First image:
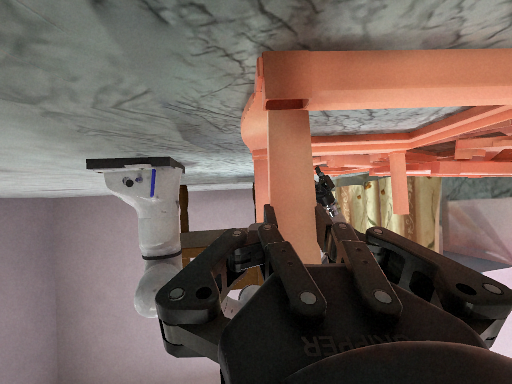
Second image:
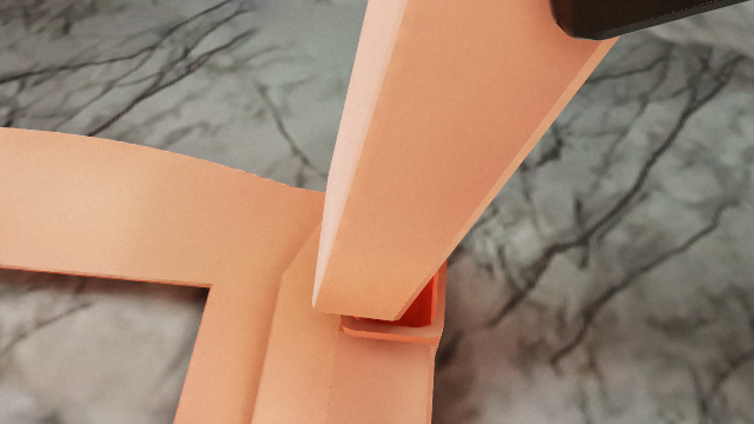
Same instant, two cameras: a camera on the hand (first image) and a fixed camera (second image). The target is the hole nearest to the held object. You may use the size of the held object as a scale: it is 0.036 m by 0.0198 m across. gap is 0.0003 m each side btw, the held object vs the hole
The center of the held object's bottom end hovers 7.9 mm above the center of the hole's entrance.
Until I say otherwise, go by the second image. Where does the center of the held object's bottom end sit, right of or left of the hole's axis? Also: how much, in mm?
left, 8.4 mm
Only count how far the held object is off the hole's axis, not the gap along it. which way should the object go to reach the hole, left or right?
right
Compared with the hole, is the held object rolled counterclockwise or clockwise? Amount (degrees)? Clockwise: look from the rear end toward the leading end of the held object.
counterclockwise, 2.6°
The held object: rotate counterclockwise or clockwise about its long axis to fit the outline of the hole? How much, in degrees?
clockwise, 2.6°
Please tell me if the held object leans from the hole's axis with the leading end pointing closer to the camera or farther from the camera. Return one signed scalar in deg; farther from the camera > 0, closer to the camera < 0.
-1.0
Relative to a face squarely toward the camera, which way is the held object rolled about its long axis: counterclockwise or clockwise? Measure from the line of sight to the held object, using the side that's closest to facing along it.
counterclockwise
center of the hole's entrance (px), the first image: (286, 104)
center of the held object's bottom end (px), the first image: (286, 117)
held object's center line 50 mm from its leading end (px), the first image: (289, 168)
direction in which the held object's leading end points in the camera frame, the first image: [-0.01, -0.97, 0.26]
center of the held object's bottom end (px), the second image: (362, 242)
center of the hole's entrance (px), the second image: (398, 252)
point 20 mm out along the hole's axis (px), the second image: (398, 215)
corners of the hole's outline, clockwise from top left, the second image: (366, 185), (443, 191), (435, 330), (347, 321)
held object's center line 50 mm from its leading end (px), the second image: (422, 96)
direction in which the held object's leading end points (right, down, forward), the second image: [-0.20, 0.49, 0.85]
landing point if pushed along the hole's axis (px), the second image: (364, 255)
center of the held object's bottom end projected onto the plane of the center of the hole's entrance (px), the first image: (286, 108)
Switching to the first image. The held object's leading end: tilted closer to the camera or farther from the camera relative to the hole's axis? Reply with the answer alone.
farther
